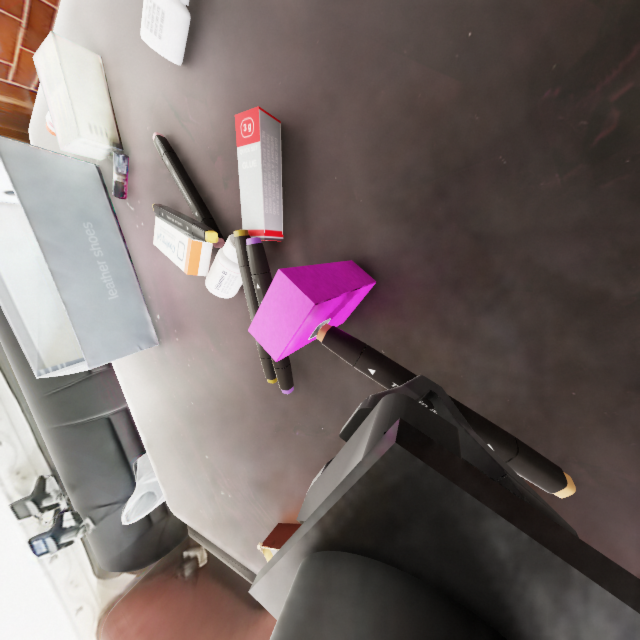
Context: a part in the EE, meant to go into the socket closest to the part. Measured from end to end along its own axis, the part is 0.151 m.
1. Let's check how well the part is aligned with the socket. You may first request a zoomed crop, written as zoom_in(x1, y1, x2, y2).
zoom_in(270, 310, 370, 410)
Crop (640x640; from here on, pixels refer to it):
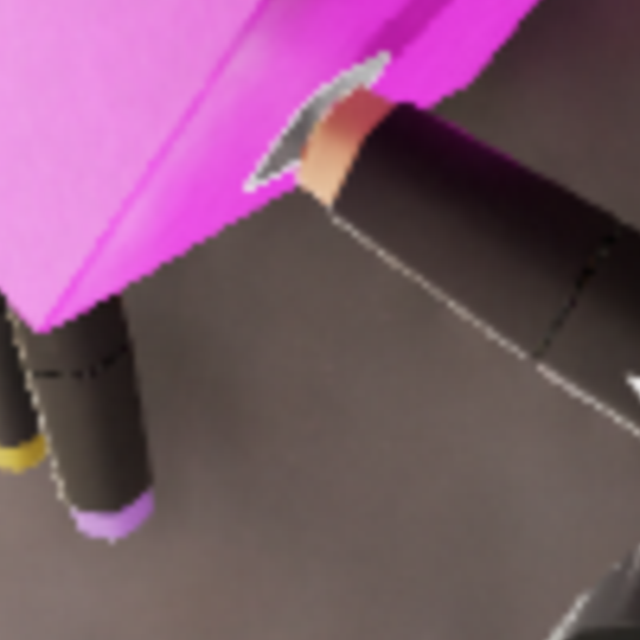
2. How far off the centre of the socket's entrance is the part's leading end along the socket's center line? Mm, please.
1.8 mm
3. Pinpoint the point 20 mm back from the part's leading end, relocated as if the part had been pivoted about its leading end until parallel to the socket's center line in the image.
(464, 269)
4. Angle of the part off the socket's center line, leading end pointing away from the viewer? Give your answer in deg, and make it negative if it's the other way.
0.4
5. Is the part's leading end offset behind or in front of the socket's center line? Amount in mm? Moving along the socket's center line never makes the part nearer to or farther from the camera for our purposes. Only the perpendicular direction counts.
Can't tell exactly from this view: somewhere between 6.0 mm in front and 8.0 mm behind. A closer look or another angle would help.
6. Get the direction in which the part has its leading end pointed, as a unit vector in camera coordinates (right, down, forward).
[-0.82, -0.52, 0.23]
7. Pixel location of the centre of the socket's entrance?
(318, 121)
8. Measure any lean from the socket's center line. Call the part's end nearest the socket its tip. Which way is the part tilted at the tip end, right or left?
Left
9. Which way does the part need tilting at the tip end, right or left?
Right
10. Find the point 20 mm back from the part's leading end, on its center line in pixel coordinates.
(490, 235)
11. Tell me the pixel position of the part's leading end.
(325, 129)
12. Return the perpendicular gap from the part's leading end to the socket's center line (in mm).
3.3
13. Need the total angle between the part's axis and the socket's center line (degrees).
12.2
